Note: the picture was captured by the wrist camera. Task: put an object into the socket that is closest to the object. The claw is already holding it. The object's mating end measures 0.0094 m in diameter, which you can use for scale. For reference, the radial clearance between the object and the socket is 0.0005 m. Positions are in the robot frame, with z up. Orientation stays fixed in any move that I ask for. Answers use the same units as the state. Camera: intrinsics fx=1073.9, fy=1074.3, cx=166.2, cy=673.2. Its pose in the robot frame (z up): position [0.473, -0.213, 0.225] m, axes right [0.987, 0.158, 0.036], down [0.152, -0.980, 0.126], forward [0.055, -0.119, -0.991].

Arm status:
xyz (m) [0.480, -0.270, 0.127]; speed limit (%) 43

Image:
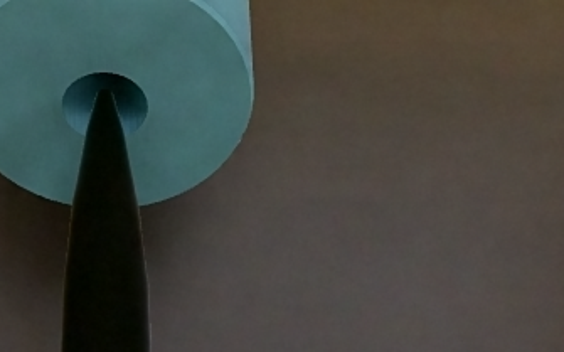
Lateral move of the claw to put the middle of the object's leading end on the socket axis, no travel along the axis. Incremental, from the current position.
[0.000, -0.002, -0.004]
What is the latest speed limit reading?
43%
